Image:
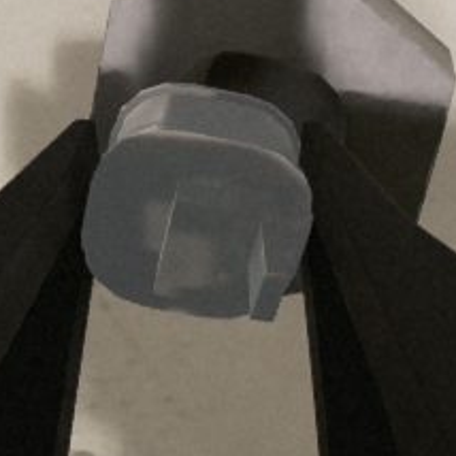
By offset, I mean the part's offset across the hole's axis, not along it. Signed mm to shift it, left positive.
-5 mm
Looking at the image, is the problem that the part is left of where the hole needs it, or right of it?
It's left of it.
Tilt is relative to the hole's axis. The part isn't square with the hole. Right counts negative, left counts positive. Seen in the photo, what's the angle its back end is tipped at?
-15.6°
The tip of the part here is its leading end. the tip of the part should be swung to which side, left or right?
right
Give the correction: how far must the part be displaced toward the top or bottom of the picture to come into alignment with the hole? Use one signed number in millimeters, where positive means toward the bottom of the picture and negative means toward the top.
-1 mm
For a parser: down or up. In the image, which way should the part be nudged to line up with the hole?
up
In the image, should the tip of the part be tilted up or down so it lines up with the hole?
down
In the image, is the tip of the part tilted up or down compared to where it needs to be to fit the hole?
up
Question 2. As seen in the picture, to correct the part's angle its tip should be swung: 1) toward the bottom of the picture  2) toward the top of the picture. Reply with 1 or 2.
1
